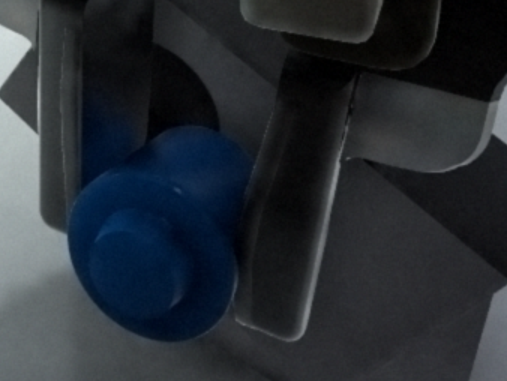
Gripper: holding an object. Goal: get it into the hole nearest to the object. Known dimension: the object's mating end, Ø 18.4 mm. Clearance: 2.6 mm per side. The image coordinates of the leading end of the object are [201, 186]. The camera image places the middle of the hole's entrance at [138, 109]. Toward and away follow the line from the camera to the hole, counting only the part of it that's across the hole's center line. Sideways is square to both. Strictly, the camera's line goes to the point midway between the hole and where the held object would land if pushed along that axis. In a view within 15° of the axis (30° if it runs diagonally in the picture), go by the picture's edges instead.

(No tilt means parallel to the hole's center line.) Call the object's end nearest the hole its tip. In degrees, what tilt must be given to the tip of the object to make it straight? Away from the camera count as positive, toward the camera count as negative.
-13°

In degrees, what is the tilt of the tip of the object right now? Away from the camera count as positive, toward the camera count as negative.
+13°

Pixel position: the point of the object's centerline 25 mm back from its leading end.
[141, 261]

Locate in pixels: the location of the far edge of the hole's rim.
[104, 159]

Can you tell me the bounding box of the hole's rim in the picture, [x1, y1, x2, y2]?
[66, 35, 219, 183]

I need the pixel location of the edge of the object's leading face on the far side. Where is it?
[167, 229]

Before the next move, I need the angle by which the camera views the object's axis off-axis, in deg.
26°

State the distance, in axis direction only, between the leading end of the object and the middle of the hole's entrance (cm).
0.8 cm

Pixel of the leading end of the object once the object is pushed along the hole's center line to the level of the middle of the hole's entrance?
[220, 157]

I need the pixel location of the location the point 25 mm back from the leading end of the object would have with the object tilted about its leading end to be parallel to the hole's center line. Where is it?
[127, 303]
